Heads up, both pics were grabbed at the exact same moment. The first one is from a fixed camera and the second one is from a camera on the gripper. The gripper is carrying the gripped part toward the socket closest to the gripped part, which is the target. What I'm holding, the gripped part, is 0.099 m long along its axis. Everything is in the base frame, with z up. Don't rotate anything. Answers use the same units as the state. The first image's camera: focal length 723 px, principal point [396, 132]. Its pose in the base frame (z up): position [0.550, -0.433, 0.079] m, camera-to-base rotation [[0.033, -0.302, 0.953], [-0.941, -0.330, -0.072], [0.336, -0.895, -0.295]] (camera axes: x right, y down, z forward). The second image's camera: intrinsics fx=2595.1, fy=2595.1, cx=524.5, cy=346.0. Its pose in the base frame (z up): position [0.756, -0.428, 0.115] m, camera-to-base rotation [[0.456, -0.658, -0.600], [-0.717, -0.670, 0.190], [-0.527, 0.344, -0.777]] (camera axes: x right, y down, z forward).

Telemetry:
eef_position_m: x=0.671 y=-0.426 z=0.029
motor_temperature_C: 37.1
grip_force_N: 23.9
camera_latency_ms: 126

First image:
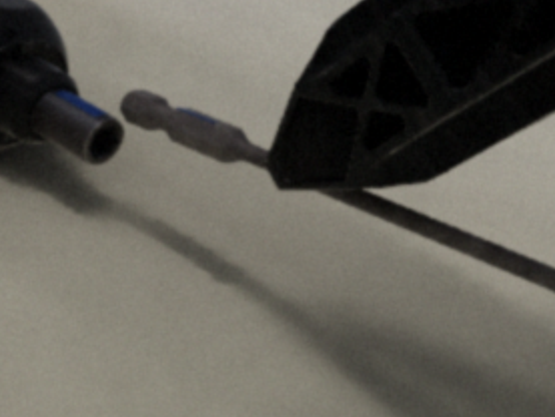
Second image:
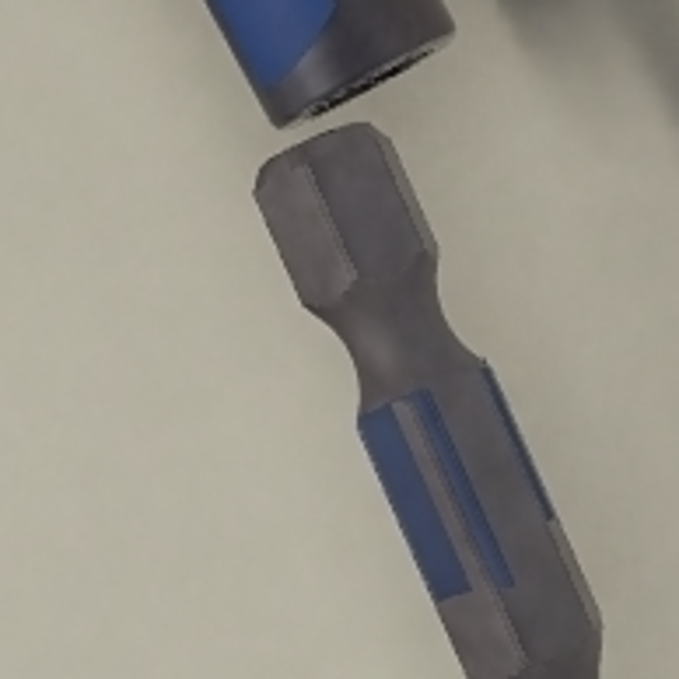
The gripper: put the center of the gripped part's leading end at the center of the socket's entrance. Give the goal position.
x=0.669 y=-0.424 z=0.020
